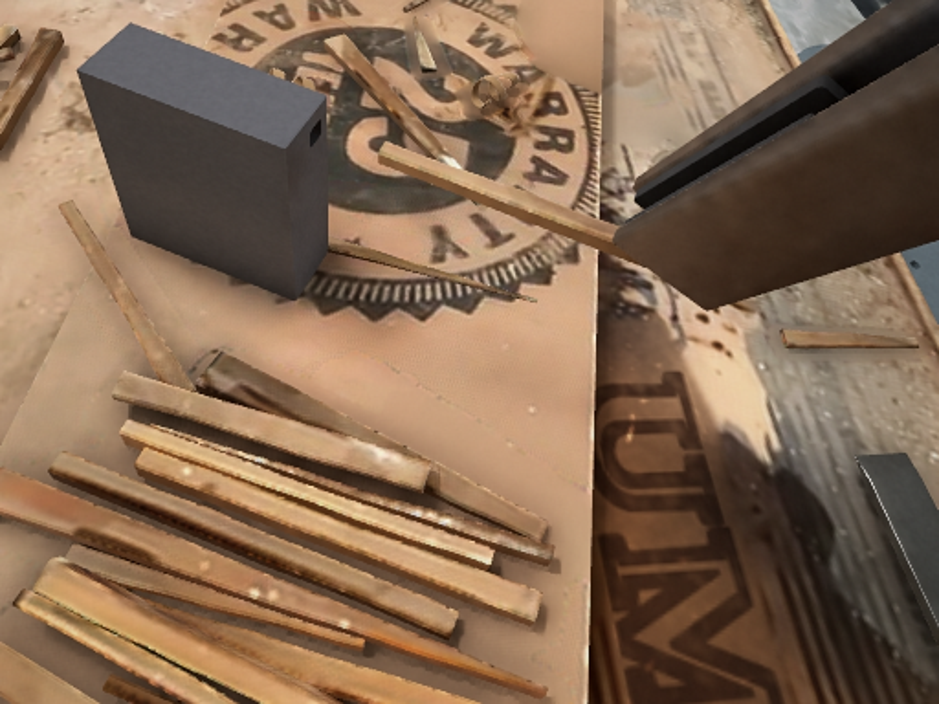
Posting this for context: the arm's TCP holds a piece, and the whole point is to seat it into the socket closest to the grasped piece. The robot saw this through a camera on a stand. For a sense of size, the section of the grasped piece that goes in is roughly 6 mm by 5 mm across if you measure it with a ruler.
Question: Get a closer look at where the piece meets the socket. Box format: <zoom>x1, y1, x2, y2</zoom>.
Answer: <zoom>200, 0, 480, 280</zoom>
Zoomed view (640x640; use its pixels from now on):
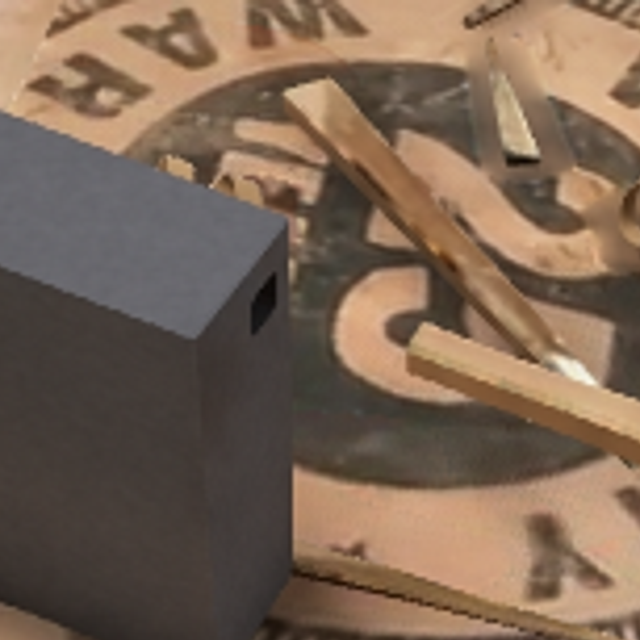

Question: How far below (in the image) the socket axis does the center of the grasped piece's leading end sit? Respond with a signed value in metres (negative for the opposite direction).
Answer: -0.0013

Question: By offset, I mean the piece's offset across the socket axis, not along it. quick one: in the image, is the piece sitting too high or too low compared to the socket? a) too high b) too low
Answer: a

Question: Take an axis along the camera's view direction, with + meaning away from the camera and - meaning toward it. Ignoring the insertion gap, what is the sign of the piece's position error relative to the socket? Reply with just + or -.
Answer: -

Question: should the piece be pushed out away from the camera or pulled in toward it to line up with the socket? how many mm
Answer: pushed out away from the camera, 8.1 mm

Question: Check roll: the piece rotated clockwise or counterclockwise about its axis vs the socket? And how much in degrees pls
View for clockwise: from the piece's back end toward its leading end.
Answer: Hard to tell from this view: probably between 10° clockwise and 25° counterclockwise. I'd look again from closer, or from another side.

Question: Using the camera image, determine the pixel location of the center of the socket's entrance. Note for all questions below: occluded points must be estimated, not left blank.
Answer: (264, 303)

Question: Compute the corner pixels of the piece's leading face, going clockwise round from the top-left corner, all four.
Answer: (426, 318), (424, 348), (405, 377), (407, 346)

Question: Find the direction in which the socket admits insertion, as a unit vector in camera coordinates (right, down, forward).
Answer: [-0.93, -0.37, 0.08]

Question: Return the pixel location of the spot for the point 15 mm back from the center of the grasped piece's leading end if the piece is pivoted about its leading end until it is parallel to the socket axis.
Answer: (543, 395)

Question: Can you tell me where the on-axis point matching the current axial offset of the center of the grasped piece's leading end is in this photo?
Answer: (430, 366)

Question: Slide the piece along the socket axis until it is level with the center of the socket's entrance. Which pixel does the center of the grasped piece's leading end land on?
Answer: (243, 282)
